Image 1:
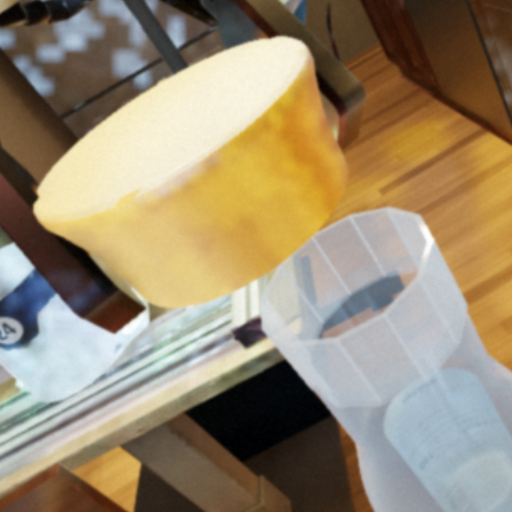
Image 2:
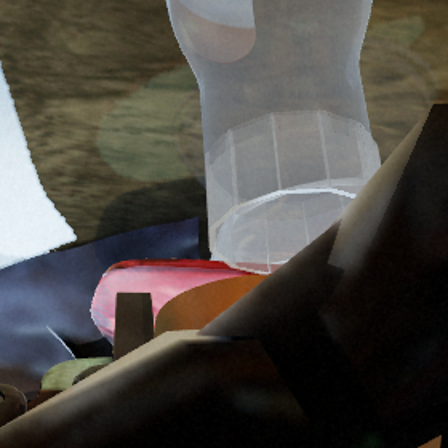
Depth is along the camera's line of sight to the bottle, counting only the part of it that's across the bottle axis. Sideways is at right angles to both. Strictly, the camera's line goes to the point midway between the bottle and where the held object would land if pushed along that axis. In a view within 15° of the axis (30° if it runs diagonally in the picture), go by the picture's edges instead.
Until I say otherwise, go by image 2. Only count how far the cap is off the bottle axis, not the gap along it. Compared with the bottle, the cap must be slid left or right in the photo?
Right

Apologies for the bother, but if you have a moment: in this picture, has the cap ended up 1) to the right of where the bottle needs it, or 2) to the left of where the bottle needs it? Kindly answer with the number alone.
2

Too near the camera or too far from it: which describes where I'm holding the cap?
Too near the camera.

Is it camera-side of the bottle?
Yes.

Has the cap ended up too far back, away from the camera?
No
